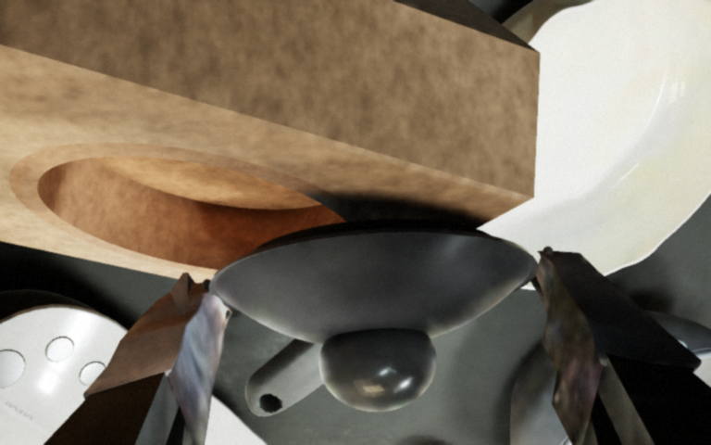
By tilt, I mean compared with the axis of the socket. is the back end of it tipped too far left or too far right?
right
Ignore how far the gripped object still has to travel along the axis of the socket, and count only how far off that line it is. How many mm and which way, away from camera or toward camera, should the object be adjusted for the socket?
10.7 mm away from the camera.
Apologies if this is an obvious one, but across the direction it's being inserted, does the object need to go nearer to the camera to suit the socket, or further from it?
further
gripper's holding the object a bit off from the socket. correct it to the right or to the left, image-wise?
to the left
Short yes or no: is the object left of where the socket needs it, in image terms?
No
